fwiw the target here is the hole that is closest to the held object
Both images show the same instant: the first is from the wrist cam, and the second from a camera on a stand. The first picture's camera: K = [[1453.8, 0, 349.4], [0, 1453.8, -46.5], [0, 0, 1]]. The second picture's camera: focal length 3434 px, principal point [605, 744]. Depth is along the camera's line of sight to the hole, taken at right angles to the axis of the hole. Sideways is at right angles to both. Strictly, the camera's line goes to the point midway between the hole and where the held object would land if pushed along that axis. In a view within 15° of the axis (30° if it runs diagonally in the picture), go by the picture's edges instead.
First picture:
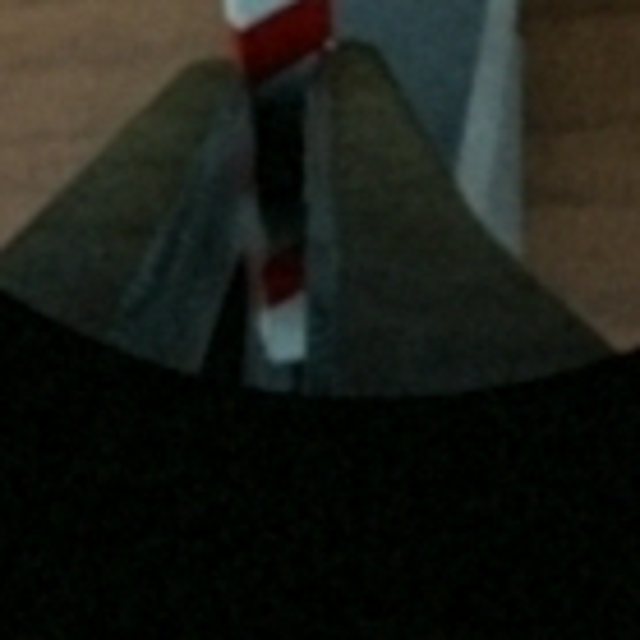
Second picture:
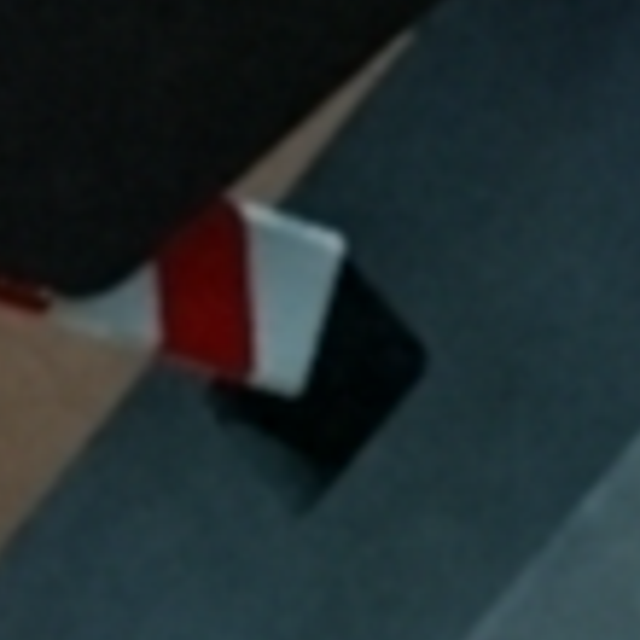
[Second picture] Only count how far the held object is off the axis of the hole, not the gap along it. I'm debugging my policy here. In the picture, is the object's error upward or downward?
Upward

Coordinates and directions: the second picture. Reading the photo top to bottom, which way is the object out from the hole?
Toward the top

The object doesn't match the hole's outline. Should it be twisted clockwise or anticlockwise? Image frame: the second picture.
clockwise

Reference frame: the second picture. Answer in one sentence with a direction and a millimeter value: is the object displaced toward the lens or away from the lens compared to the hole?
It is displaced 2.0 mm toward the lens.

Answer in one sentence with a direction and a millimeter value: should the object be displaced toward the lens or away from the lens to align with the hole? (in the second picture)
It should be displaced 2.0 mm away from the lens.

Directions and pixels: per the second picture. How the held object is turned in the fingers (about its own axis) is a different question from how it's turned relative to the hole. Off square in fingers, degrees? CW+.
-14°

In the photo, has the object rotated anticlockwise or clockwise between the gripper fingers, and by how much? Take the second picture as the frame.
It has rotated 14° anticlockwise between the fingers.

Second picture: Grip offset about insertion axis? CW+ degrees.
-14°

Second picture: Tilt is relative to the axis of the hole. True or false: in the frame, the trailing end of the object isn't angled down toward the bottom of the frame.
False

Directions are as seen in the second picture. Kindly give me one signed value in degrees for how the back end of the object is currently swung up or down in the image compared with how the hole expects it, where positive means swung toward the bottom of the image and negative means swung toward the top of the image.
+7°

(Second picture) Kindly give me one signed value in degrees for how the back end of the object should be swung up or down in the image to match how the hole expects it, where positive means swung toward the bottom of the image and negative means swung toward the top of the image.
-7°
